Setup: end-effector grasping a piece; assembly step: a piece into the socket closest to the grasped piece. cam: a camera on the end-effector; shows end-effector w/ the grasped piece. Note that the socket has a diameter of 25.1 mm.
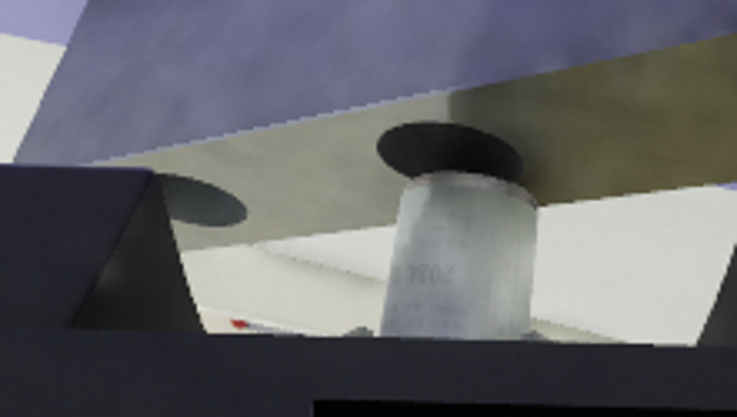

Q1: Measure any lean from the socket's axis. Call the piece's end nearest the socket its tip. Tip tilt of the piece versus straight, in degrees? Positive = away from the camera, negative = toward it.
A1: -6°
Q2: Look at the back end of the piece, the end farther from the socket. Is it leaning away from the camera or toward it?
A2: Away
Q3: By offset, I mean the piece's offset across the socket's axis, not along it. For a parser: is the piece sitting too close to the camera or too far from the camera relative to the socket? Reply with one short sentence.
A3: It is too far from the camera.
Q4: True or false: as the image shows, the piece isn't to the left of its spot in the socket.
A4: True
